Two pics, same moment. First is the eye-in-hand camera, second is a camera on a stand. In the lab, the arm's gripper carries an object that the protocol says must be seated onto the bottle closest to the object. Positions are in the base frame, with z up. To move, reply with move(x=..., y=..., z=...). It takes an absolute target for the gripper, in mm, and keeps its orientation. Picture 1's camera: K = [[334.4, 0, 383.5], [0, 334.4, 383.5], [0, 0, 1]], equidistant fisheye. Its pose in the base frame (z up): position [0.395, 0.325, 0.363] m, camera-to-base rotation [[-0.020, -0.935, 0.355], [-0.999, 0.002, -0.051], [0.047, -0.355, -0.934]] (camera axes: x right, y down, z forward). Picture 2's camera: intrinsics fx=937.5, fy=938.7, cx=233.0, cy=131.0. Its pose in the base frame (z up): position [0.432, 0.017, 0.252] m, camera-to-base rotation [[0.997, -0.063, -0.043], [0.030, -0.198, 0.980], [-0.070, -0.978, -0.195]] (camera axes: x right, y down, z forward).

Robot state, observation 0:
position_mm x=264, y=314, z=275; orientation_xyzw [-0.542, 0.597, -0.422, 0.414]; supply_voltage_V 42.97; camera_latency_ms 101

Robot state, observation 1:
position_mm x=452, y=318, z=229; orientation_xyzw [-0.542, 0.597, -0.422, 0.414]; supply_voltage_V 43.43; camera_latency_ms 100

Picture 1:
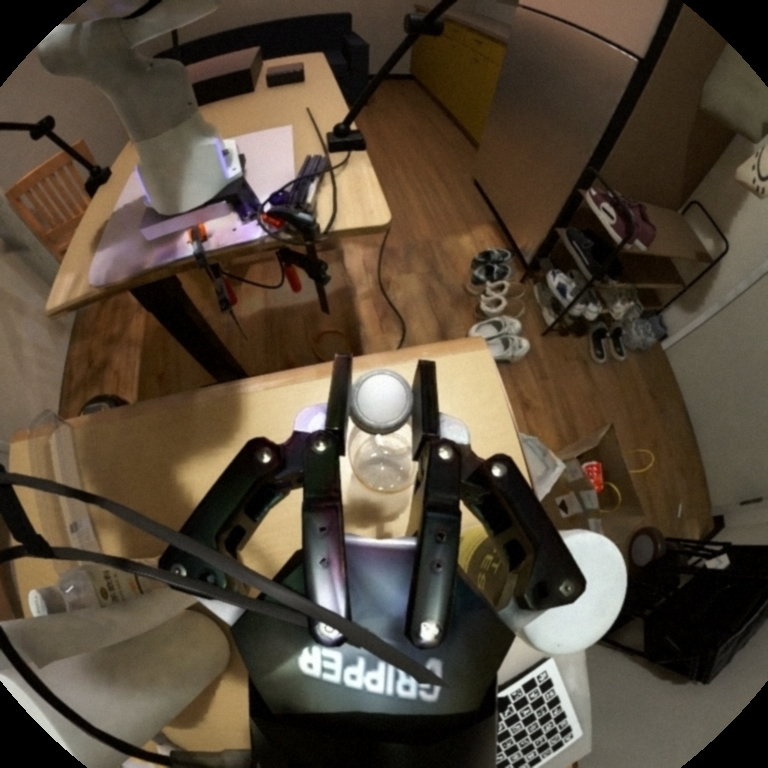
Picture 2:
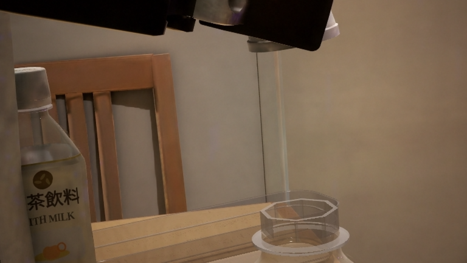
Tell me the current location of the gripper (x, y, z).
x=452, y=318, z=229
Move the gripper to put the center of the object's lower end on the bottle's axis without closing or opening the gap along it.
move(x=450, y=307, z=229)
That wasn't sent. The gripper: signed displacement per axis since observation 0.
x=188, y=4, z=-46
